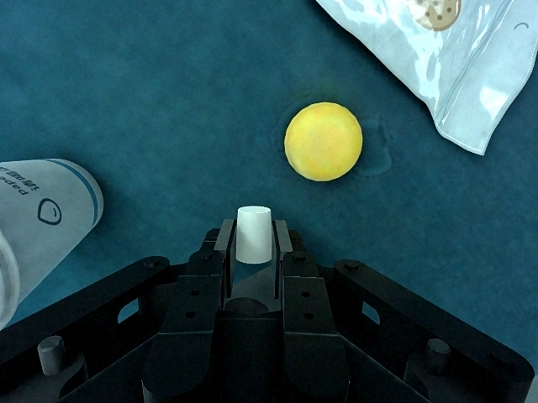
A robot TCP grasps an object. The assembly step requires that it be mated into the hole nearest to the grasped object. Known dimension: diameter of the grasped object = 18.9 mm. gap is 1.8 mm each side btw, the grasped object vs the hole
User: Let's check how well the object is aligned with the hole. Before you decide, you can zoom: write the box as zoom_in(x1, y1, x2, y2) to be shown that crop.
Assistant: zoom_in(160, 180, 340, 360)
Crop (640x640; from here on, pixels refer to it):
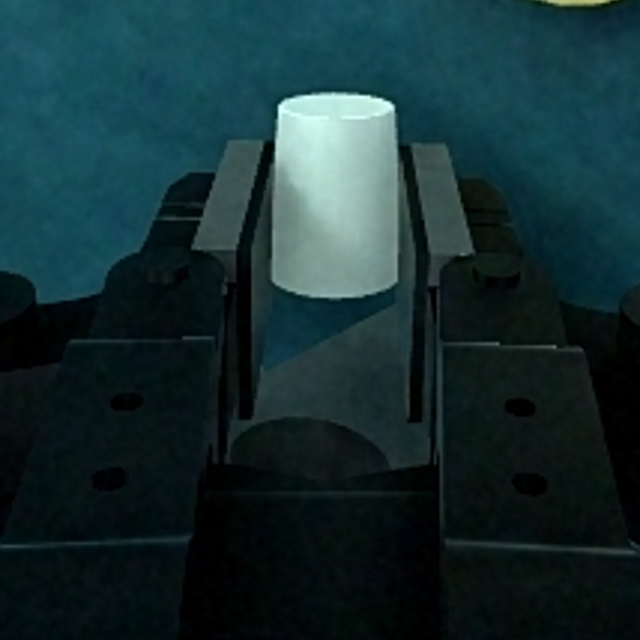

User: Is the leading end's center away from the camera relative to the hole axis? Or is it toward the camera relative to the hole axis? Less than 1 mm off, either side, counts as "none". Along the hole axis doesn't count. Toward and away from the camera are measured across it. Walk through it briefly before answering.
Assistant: Leading end at (334, 273), hole at (310, 467)
Gap along the axis ≈ 21.2 mm
Pushed straight in, it lands at (312, 401)
Its miss has a component of 65.4 px away from the camera
Scale that way ≈ 4.29 px/mm
Offset = 65.4 / 4.29 = 15.2 mm
Answer: Away

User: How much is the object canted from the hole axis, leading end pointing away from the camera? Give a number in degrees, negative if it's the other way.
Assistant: -5

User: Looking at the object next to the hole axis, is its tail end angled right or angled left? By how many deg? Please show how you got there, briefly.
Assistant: Leading end at (334, 273)
20 mm back along its center line: (336, 135)
If it were straight, that would be at (357, 142)
The difference has a component of 22.2 px left
At about 7.33 px/mm, that's 22.2 / 7.33 = 3.0 mm
Its tail end leans asin(3.0 / 20) = 9° that way, so its leading end points right
Answer: Left, 9°

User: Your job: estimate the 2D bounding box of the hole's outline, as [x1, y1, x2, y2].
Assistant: [225, 417, 393, 525]

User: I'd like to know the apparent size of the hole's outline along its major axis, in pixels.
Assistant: 169 px

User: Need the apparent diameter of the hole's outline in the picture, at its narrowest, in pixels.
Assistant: 106 px

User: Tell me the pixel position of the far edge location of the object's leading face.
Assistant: (340, 249)

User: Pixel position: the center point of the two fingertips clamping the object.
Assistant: (336, 225)

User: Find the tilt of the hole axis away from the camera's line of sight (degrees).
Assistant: 54°

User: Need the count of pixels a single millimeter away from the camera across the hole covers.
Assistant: 4.7

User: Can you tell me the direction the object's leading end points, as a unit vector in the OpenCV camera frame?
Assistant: [-0.02, 0.98, 0.19]

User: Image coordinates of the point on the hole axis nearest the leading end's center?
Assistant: (334, 328)
